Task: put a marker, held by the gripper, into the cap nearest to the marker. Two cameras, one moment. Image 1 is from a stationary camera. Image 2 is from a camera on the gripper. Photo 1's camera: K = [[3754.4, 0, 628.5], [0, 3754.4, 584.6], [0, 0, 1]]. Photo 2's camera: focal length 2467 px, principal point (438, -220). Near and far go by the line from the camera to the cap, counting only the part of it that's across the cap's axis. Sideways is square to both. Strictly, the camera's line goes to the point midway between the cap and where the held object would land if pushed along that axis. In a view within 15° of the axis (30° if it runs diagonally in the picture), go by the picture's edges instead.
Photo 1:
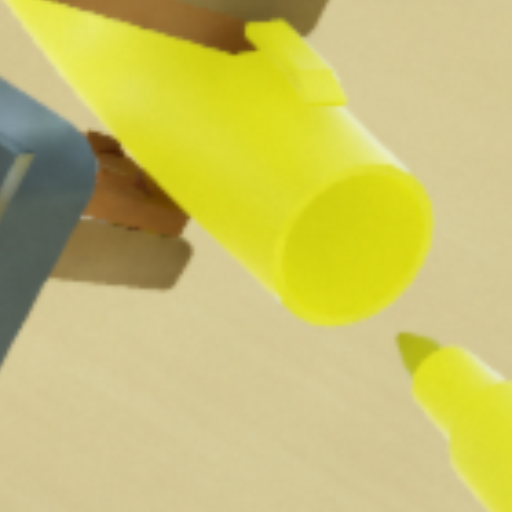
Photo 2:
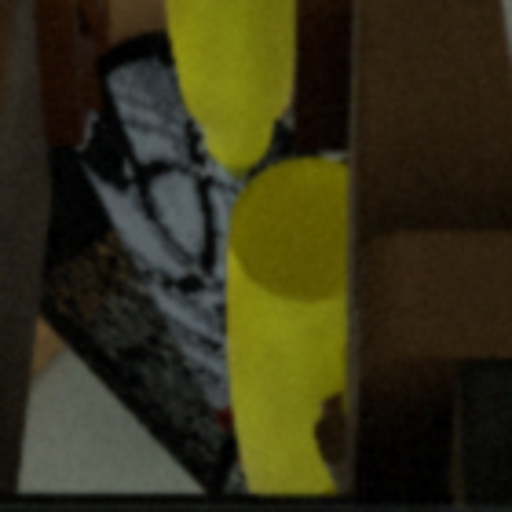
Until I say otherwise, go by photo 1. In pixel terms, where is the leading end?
(401, 337)

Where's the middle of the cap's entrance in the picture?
(353, 245)

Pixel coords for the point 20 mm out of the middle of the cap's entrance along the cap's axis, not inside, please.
(494, 381)

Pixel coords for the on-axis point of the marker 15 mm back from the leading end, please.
(508, 440)

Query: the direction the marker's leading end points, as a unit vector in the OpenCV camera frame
[-0.54, -0.52, 0.66]

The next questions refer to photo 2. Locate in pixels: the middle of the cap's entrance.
(309, 228)

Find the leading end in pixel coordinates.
(239, 174)

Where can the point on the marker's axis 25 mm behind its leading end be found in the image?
(234, 10)

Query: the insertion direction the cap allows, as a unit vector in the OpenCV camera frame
[-0.06, 0.61, 0.79]

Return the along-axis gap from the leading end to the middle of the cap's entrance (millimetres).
3.8 mm

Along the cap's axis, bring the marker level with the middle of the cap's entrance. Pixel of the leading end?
(239, 196)

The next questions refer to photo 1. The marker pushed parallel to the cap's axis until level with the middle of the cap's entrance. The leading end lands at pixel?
(376, 312)

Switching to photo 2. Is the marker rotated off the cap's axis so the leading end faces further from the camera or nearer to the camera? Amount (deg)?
0°

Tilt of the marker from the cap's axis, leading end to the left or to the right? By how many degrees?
0°

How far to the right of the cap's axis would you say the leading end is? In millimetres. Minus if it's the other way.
-5.8

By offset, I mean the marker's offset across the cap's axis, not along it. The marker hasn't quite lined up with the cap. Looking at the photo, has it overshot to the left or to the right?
It has overshot to the left.

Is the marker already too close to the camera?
No
